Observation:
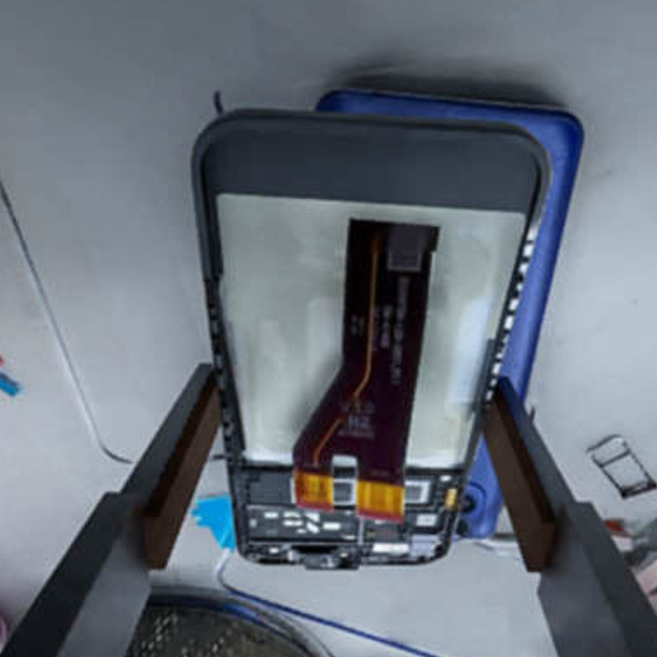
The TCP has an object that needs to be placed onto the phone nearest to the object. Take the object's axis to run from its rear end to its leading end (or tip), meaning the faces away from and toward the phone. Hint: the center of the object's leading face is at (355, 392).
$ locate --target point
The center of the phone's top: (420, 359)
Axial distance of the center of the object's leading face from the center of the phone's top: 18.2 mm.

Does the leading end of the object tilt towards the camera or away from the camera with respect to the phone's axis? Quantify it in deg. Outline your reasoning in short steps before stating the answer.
If it were straight, the object would be seen about 38° from end-on
It's seen about 48° from end-on
Its rear end leans 48 - 38 = 10° away from the camera, so its leading end points towards the camera
=> 10° towards

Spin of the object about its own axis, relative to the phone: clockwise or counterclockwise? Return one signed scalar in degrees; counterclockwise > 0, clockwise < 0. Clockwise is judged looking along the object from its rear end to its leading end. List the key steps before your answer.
Across its leading end, its midline runs from (223, 387) to (483, 397)
Matched to the phone, that would run from (223, 387) to (483, 397)
So it's rolled about 0°
=> 0

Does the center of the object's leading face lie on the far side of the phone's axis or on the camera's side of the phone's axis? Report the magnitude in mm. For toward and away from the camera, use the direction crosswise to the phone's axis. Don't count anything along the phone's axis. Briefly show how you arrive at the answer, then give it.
Leading end at (355, 392), phone at (420, 359)
Gap along the axis ≈ 18.2 mm
Pushed straight on, it lands at (360, 356)
Its miss has a component of 2.1 px towards the camera
Scale that way ≈ 2.64 px/mm
Offset = 2.1 / 2.64 = 0.8 mm
=> 0.8 mm to the camera's side

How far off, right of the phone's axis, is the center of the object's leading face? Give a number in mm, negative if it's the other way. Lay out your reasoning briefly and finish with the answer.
Leading end at (355, 392), phone at (420, 359)
Gap along the axis ≈ 18.2 mm
Pushed straight on, it lands at (360, 356)
Its miss has a component of 60.5 px left
Scale that way ≈ 3.1 px/mm
Offset = 60.5 / 3.1 = 19.5 mm
=> -19.5

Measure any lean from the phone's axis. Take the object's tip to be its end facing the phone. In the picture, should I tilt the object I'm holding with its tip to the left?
No

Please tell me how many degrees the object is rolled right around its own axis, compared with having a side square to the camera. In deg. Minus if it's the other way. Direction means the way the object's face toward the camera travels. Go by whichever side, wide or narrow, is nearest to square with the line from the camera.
2

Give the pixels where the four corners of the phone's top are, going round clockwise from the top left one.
(314, 90), (591, 116), (493, 545), (299, 530)

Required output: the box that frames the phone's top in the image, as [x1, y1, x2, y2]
[299, 90, 591, 545]

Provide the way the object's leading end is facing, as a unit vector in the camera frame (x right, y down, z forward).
[-0.03, -0.51, 0.86]

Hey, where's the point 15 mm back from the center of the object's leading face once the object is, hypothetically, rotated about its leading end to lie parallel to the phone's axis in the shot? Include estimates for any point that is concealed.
(351, 429)

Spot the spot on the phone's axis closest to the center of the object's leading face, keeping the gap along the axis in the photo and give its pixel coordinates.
(423, 395)
